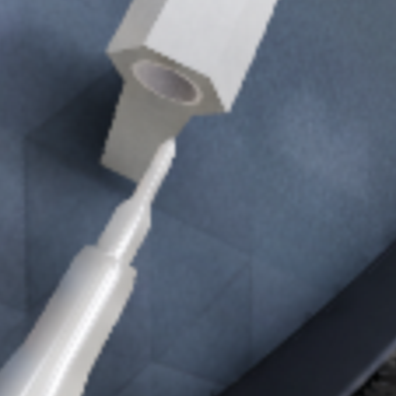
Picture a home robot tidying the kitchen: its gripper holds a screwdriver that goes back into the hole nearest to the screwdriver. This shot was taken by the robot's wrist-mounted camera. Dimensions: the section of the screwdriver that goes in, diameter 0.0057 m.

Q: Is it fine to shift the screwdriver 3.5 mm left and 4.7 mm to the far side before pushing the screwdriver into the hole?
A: Yes. It's already straight, so go ahead.
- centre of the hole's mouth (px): (166, 83)
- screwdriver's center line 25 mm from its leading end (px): (66, 340)
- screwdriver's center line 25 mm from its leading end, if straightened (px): (68, 341)
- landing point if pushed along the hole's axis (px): (200, 82)
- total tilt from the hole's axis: 0.6°
